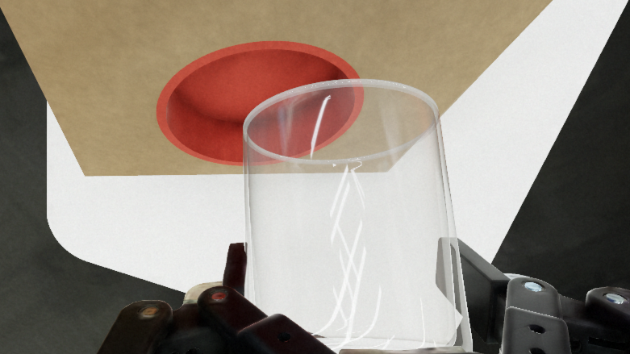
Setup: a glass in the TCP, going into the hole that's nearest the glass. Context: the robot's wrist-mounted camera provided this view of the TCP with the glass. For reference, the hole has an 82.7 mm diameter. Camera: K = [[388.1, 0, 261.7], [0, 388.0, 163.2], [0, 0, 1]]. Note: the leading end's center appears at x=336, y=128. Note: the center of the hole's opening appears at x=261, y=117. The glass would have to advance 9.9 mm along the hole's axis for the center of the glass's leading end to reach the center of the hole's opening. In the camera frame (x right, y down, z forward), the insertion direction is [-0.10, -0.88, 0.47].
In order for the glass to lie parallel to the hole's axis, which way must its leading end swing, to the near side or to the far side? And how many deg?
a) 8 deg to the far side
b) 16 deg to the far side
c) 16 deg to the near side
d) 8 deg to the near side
a
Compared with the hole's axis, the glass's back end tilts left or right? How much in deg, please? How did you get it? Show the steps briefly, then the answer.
Leading end at x=336, y=128
50 mm back along its center line: x=345, y=244
If it were straight, that would be at x=362, y=239
The difference has a component of 15.8 px left
At about 2.66 px/mm, that's 15.8 / 2.66 = 5.9 mm
Its back end leans asin(5.9 / 50) = 7° that way, so its leading end points right
Final answer: Left, 7 deg
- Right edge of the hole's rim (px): x=354, y=99
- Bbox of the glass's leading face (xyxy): [242, 77, 438, 160]
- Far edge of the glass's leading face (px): x=336, y=159
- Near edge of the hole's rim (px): x=240, y=52
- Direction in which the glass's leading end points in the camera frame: [-0.01, -0.94, 0.33]
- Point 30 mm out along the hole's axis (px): x=268, y=177
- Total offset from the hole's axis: 31.8 mm
